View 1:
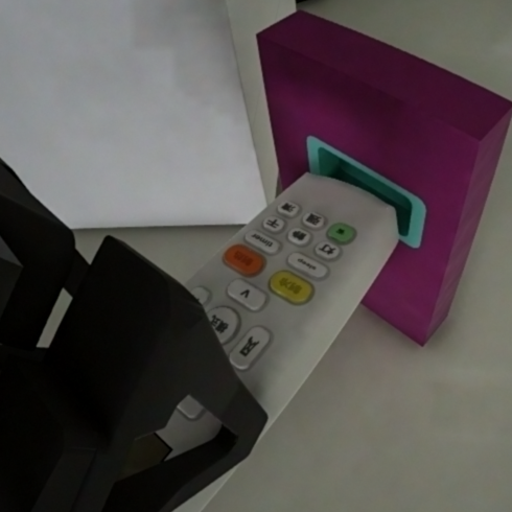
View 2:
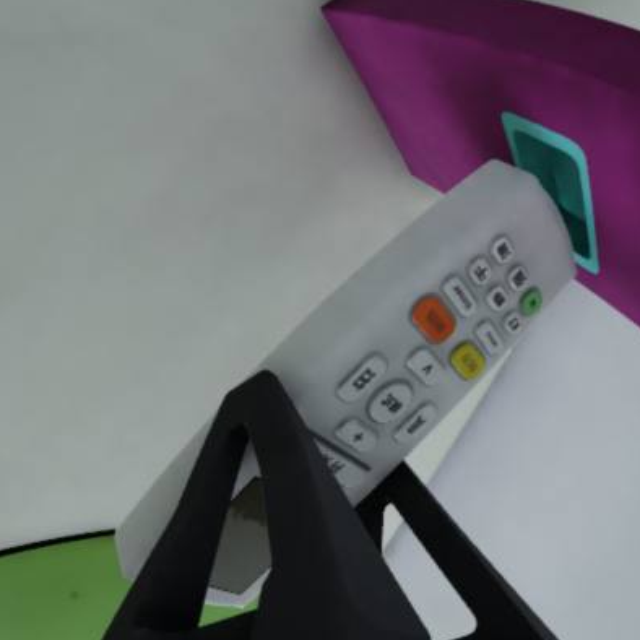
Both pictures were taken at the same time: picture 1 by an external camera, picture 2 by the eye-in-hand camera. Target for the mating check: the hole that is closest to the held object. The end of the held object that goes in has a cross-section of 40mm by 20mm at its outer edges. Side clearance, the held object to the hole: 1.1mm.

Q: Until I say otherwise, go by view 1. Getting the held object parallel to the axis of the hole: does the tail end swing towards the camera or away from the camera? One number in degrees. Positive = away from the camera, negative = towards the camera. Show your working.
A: If it were straight, the held object would be seen about 61° from end-on
It's seen about 60° from end-on
Its tail end leans 61 - 60 = 1° towards the camera, so its leading end points away from the camera
Answer: 1
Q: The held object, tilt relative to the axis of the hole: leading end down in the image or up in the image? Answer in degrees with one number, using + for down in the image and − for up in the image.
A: -4
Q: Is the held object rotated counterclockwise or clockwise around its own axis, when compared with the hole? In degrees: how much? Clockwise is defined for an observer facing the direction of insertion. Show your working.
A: Across its leading end, its midline runs from [325, 189] to [388, 215]
Matched to the hole, that would run from [325, 184] to [389, 219]
So it's rolled about 9° counterclockwise
Answer: counterclockwise, 9 degrees
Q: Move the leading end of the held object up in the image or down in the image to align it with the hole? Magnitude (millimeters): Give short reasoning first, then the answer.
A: Leading end at [356, 201], hole at [362, 191]
Gap along the axis ≈ 5.0 mm
Pushed straight in, it lands at [365, 193]
Its miss has a component of 2.7 px down in the image
Scale that way ≈ 2.79 px/mm
Offset = 2.7 / 2.79 = 1.0 mm
Answer: up, 1.0 mm
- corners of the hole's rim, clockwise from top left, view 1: [317, 144], [413, 200], [407, 239], [320, 184]
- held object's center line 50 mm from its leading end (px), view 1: [263, 305]
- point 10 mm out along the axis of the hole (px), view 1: [344, 208]
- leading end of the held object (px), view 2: [543, 211]
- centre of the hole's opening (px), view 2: [554, 198]
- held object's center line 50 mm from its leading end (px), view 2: [413, 337]
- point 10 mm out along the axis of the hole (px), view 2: [530, 219]
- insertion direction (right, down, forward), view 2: [0.73, -0.68, -0.03]
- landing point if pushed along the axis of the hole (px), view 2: [555, 200]
